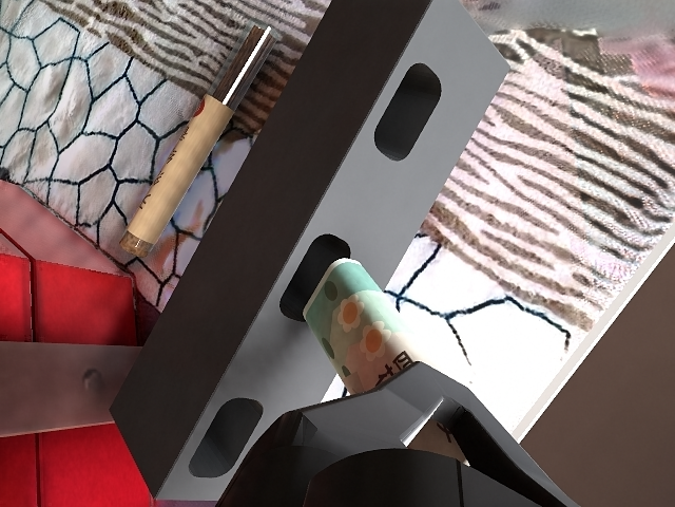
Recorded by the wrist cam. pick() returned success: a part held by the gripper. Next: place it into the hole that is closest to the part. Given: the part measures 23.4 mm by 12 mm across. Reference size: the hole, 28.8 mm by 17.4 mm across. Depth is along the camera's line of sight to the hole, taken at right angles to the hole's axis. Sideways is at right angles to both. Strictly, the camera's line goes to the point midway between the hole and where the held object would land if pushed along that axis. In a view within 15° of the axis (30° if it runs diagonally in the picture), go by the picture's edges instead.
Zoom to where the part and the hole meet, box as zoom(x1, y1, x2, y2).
zoom(200, 160, 540, 500)
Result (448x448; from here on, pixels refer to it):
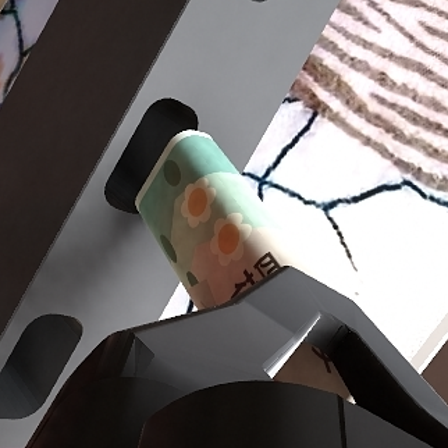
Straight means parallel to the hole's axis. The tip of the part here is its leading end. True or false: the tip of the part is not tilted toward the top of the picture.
False
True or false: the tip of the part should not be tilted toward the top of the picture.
True
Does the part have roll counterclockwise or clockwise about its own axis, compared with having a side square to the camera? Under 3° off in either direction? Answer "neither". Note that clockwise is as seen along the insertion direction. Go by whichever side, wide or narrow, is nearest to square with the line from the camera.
counterclockwise
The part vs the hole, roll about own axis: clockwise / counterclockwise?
counterclockwise
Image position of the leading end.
(172, 171)
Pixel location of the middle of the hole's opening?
(152, 157)
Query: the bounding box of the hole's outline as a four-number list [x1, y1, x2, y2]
[104, 97, 197, 214]
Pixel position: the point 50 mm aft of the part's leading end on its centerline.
(291, 343)
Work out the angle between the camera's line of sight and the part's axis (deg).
47°
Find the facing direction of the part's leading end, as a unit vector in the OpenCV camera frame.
[-0.43, -0.56, 0.71]
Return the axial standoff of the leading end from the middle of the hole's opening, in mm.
7.8 mm
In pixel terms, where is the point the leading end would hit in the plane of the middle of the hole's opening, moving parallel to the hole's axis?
(153, 157)
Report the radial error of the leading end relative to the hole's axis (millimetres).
0.2 mm
